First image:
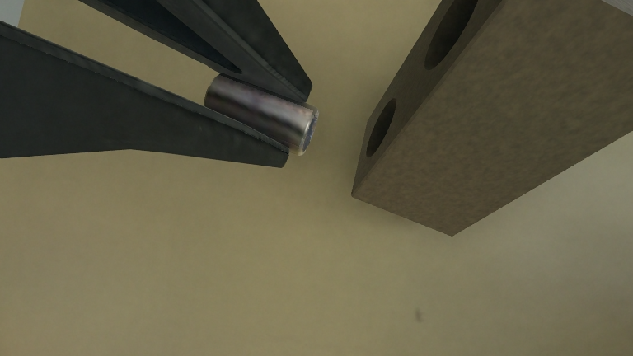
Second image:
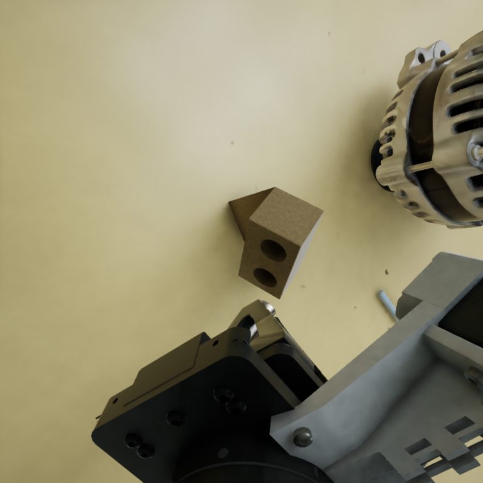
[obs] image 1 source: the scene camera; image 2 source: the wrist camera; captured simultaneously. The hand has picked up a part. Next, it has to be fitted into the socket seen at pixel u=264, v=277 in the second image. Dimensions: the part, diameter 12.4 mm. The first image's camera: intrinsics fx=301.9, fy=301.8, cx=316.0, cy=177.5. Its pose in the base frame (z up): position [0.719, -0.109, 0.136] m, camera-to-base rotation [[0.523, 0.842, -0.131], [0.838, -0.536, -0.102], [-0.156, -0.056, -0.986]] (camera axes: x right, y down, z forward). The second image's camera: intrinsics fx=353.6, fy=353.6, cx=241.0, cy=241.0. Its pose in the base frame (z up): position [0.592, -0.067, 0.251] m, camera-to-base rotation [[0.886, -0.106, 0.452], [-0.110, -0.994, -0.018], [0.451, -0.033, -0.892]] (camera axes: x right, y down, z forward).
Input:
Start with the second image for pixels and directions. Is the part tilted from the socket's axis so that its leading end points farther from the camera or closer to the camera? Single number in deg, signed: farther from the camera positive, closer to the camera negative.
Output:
-7.8
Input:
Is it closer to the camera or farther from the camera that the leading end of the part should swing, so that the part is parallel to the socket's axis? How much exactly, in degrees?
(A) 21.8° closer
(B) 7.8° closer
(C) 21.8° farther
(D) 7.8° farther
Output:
D
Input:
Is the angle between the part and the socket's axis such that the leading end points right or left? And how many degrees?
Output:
4.2° right
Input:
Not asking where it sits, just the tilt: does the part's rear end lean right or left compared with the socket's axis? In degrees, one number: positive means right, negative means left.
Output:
-4.2
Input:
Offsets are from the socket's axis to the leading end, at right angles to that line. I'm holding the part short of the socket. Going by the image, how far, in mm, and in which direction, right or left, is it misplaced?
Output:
11.4 mm, right
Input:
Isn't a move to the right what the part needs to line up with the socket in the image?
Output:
No
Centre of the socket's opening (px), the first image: [380, 128]
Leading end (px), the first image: [310, 132]
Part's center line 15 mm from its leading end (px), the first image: [253, 110]
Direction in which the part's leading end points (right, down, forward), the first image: [0.93, 0.37, -0.07]
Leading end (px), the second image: [267, 306]
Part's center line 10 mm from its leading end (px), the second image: [258, 319]
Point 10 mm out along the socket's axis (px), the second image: [257, 288]
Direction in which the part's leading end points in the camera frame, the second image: [0.60, -0.67, 0.44]
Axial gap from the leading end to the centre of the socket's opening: 17.1 mm
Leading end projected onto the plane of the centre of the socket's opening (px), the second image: [280, 286]
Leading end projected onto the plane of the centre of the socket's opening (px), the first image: [374, 159]
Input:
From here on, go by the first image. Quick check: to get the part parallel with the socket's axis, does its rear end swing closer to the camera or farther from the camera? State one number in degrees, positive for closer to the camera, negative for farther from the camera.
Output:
8.7
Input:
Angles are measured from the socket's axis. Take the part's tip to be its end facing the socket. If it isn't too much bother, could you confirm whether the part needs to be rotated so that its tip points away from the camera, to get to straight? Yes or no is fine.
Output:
Yes
